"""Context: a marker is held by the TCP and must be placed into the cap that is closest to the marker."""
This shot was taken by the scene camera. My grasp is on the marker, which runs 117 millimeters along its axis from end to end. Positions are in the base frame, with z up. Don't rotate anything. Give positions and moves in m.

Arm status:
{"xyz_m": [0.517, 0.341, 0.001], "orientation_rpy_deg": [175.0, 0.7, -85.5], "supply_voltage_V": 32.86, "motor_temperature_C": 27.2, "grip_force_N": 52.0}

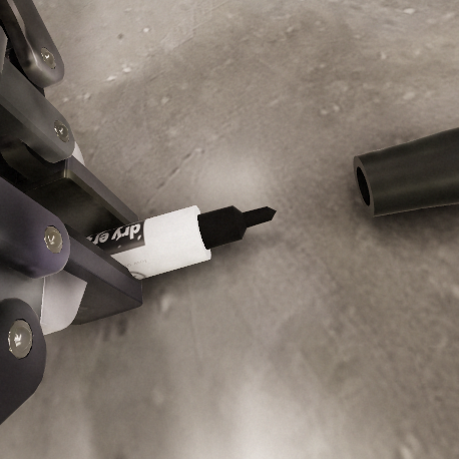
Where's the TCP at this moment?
[0.517, 0.341, 0.001]
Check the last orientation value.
[175.0, 0.7, -85.5]
